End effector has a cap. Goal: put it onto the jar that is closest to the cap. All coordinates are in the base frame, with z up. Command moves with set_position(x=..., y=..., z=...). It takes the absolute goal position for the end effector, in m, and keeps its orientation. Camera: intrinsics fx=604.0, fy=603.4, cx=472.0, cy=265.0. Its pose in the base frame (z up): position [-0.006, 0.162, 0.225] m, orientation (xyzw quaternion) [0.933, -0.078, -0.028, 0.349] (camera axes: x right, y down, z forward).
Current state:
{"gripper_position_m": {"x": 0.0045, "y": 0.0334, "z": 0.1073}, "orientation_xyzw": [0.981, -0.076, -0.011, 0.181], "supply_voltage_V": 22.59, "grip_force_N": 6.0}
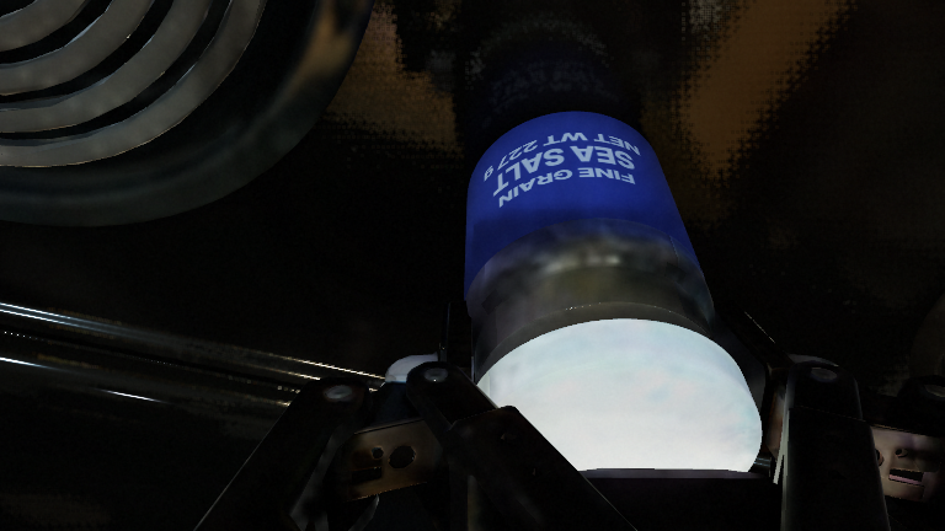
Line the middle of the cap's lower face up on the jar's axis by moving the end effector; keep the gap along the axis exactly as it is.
set_position(x=0.0040, y=0.0381, z=0.1073)
